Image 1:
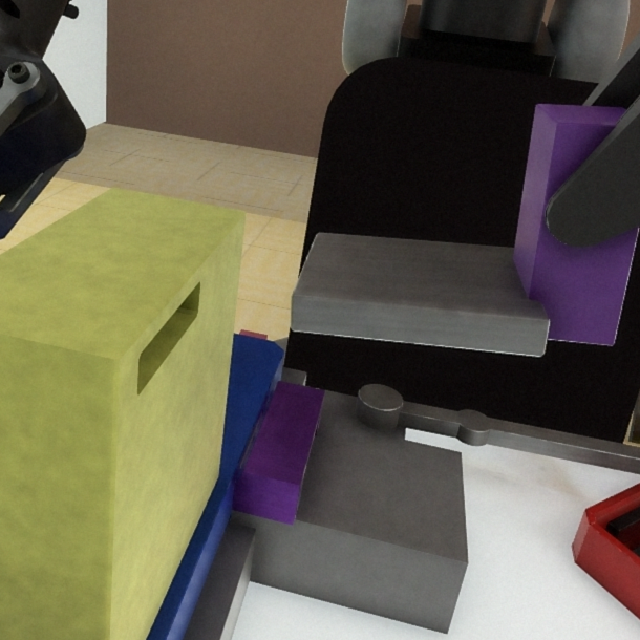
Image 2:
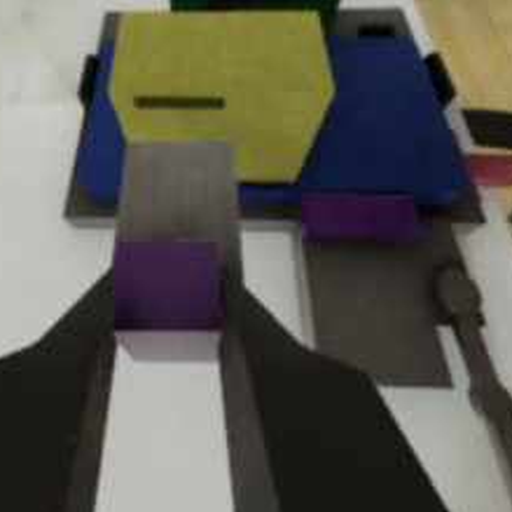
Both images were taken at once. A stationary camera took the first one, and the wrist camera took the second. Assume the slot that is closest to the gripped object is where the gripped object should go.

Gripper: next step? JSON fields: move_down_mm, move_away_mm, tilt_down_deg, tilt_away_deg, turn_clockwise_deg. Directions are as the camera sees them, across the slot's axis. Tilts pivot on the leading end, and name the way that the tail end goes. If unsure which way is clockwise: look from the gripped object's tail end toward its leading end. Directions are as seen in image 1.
{"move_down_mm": 13.1, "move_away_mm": 4.5, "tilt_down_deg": 6, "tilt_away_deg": 1, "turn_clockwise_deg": 0}
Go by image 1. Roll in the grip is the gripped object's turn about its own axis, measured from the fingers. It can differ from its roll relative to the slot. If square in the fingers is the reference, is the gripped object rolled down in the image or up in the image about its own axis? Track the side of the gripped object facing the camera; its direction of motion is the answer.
down
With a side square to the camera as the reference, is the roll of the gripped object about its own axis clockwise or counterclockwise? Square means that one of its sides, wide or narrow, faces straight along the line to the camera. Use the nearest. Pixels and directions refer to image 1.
counterclockwise
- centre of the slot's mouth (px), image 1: (172, 332)
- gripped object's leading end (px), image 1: (304, 276)
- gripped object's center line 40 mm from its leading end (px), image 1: (574, 300)
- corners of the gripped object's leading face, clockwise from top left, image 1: (316, 231), (315, 262), (289, 332), (290, 294)
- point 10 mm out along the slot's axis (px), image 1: (230, 345)
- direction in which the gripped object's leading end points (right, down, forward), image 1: [-0.98, -0.08, 0.17]
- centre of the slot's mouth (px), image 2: (179, 103)
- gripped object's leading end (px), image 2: (180, 145)
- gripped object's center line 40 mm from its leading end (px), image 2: (175, 334)
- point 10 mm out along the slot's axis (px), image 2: (177, 132)
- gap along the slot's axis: 20.3 mm
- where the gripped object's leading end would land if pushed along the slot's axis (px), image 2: (183, 79)
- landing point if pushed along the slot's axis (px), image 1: (181, 252)
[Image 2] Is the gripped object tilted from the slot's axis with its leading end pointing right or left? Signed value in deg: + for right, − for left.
-1.0
